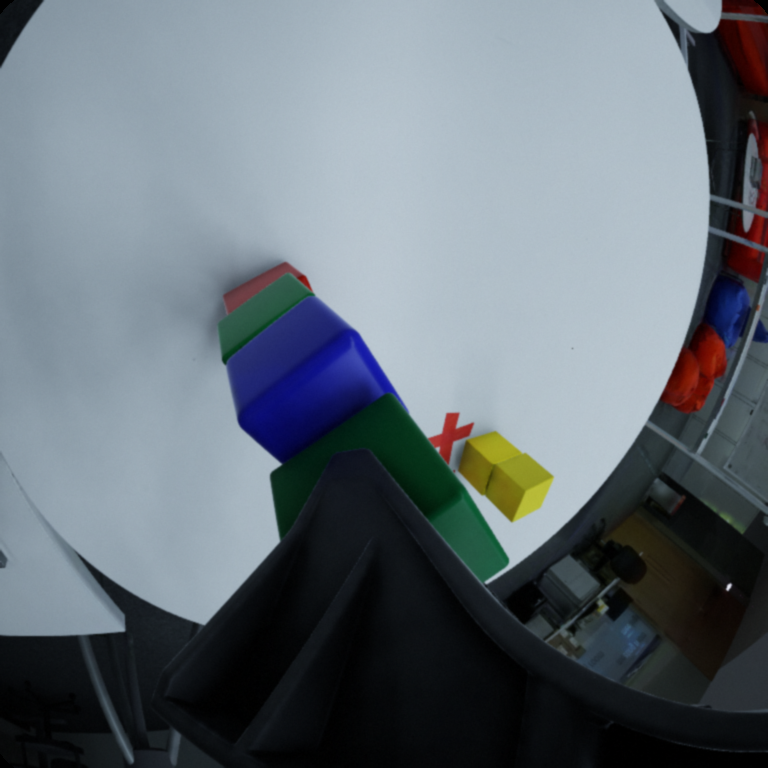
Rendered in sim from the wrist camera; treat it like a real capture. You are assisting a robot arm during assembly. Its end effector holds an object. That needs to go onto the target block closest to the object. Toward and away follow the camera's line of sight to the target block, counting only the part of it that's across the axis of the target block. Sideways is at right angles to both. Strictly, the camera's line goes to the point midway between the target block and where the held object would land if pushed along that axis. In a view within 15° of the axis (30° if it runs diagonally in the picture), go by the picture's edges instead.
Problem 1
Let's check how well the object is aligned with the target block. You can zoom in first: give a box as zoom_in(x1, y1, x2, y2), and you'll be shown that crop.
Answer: zoom_in(190, 250, 530, 590)
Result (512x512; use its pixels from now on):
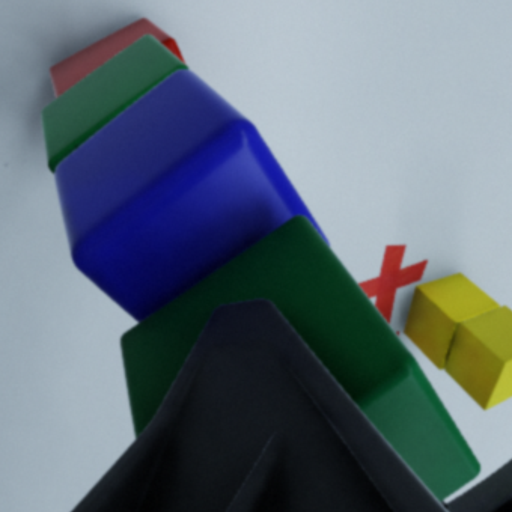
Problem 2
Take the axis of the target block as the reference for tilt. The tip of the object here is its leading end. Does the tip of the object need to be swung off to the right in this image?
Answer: No.
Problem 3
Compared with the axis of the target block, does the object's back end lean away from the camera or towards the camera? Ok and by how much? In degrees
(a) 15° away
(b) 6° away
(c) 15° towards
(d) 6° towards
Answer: d
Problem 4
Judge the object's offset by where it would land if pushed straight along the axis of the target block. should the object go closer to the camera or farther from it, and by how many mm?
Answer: closer to the camera, 20 mm
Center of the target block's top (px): (218,262)
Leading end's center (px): (262,337)
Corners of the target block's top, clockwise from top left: (76,263), (249,127), (334,259), (195,367)
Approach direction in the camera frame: [-0.45, -0.45, 0.77]
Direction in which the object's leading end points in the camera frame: [-0.32, -0.43, 0.84]
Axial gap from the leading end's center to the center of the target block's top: 0.9 cm
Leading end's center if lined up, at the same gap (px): (232,283)
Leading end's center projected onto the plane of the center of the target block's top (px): (247,316)
